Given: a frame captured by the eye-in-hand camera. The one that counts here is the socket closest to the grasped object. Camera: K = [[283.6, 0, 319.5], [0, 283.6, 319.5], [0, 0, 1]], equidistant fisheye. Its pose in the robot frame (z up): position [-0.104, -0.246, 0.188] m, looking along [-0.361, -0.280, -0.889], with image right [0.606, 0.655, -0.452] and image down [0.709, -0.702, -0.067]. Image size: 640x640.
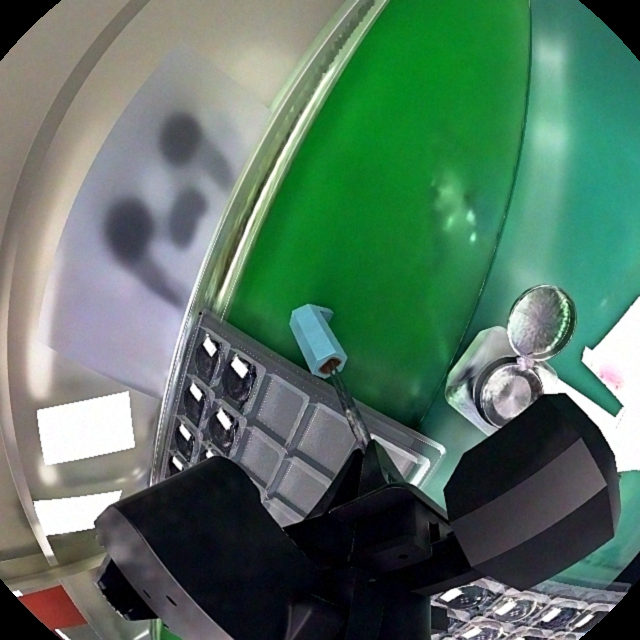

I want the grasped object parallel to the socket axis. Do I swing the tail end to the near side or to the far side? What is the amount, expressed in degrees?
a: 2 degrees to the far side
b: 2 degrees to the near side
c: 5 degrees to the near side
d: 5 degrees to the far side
c
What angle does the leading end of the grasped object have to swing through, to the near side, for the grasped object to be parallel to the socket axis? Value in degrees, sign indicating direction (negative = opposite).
-5
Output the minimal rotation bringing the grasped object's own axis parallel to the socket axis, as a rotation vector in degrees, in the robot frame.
[-2, -3, 4]
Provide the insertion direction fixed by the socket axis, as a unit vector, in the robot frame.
[-0.91, 0.00, -0.42]
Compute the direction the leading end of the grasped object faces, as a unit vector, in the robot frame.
[-0.92, 0.09, -0.38]
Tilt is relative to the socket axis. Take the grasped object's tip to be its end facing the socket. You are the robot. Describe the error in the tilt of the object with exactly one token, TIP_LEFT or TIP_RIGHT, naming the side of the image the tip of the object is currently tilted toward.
TIP_RIGHT
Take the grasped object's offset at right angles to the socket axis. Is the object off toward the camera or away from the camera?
toward the camera
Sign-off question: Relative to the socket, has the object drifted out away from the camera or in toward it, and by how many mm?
In toward the camera, 4.1 mm
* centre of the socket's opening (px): x=330, y=366
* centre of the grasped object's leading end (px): x=329, y=363
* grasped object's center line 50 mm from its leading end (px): x=358, y=427
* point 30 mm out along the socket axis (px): x=347, y=399
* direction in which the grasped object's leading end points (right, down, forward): [-0.33, -0.69, 0.65]
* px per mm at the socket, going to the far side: 0.8
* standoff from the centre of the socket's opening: 1.1 mm
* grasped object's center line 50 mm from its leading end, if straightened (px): x=361, y=423
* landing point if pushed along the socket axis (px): x=329, y=362
